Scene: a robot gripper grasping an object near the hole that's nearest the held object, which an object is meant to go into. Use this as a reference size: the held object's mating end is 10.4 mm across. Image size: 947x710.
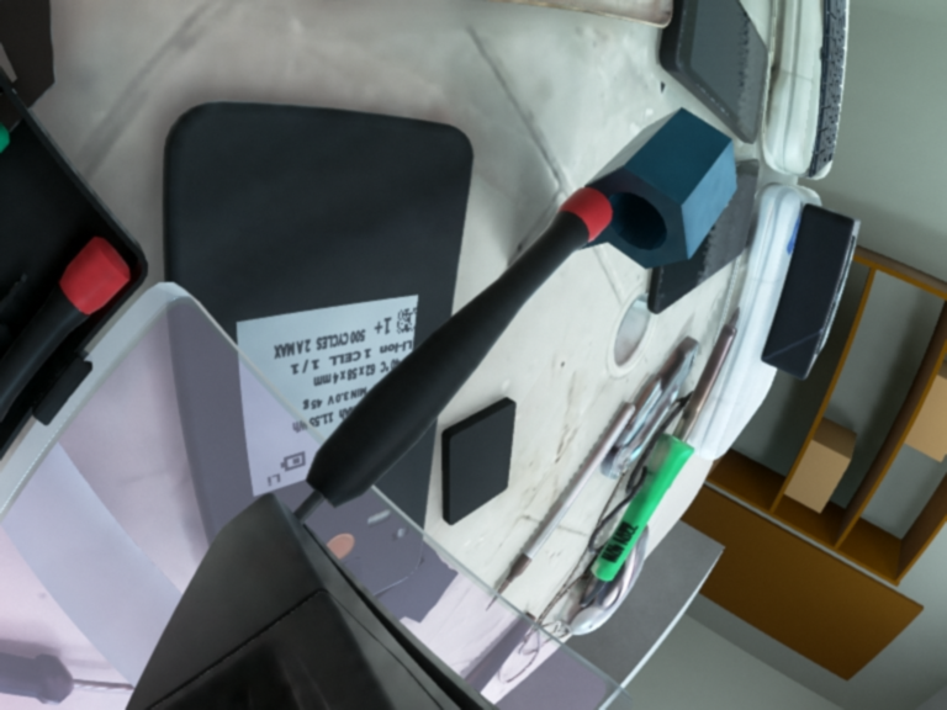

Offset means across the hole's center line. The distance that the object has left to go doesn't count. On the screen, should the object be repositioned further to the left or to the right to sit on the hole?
It should be repositioned further to the right.
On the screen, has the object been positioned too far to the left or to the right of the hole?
It has been positioned too far to the left.
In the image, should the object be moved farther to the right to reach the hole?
Yes
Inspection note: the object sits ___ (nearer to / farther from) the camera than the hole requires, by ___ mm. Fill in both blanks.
Farther from, 3.7 mm
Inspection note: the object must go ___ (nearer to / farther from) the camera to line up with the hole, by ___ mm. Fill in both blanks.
Nearer to, 3.7 mm
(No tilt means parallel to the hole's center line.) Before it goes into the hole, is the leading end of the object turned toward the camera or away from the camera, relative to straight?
away
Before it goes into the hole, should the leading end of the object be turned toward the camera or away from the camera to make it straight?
toward
